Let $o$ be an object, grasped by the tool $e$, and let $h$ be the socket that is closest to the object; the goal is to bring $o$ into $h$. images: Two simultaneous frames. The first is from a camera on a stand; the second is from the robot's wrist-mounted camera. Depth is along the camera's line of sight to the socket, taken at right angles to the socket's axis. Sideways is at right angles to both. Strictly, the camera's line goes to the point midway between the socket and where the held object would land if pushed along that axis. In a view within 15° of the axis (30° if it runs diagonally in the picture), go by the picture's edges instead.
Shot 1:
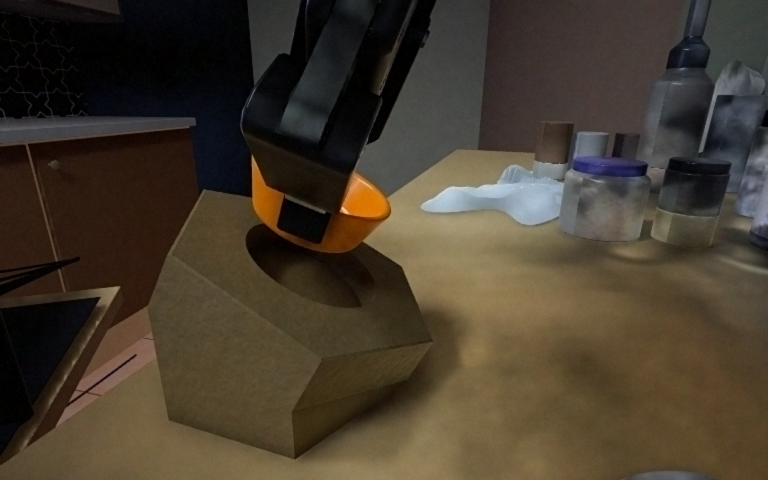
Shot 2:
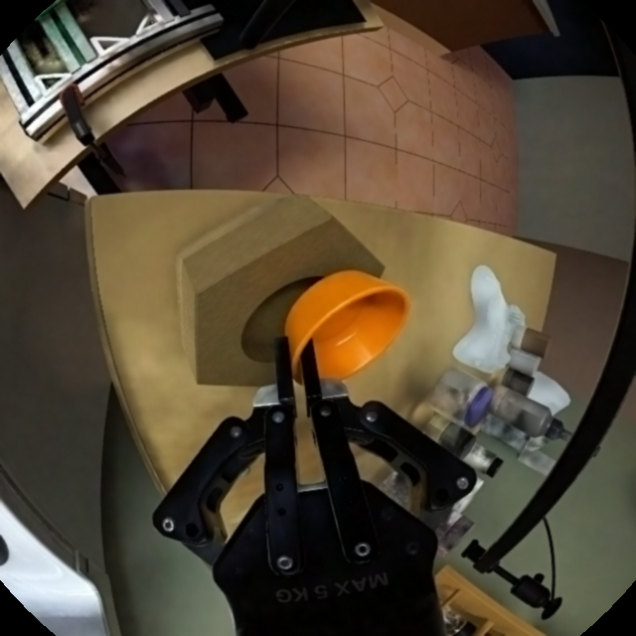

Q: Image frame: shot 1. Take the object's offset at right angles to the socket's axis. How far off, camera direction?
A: 17.8 mm too far from the camera.
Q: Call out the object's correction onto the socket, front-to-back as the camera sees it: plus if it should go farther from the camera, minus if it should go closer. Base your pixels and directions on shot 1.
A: -17.8 mm
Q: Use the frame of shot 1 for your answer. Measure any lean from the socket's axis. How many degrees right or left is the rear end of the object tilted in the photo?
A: 2° left.
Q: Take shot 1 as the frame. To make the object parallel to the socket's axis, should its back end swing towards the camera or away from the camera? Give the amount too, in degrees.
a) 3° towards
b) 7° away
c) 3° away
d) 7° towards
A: c
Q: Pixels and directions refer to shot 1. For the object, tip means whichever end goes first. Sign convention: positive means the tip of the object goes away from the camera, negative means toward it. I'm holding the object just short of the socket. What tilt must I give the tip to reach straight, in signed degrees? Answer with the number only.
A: -3
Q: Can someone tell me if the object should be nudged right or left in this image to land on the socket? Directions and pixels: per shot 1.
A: It should be nudged right.
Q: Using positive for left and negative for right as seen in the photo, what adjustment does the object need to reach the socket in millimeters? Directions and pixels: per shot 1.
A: -13.1 mm
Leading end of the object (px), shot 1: (306, 222)
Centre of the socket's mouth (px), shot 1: (314, 261)
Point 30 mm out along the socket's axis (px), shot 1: (339, 213)
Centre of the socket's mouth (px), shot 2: (295, 323)
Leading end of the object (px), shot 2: (330, 310)
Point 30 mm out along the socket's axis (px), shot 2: (321, 359)
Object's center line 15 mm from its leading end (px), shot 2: (343, 328)
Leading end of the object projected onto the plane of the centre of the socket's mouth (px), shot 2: (320, 299)
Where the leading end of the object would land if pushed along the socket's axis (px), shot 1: (298, 238)
